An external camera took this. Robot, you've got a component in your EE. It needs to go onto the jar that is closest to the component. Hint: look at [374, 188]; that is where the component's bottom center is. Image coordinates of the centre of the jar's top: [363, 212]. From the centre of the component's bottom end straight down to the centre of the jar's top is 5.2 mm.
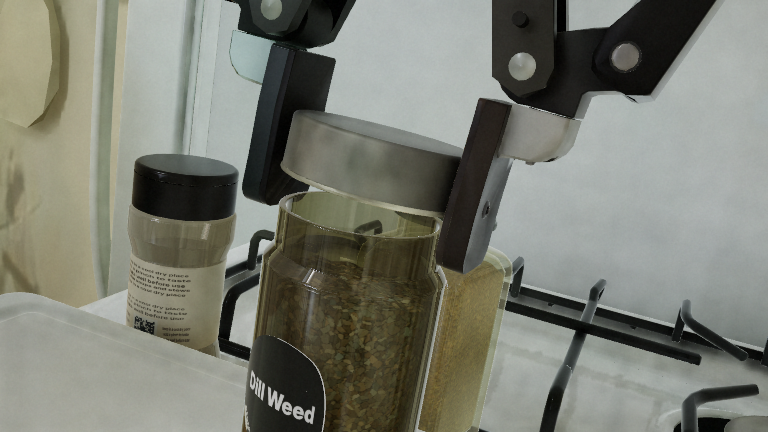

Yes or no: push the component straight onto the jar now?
No. Swing the component's top 5° left and 3° towards the camera, pivoting on its bottom. Move the component 2 mm left and 4 mm towards the camera. Then slide it straight on.
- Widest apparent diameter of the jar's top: 170 px
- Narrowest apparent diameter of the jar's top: 42 px
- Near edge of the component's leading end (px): [372, 206]
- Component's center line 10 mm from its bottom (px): [384, 147]
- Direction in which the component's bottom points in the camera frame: [-0.25, 0.95, 0.19]
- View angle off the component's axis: 81°
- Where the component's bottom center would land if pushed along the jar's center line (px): [371, 209]
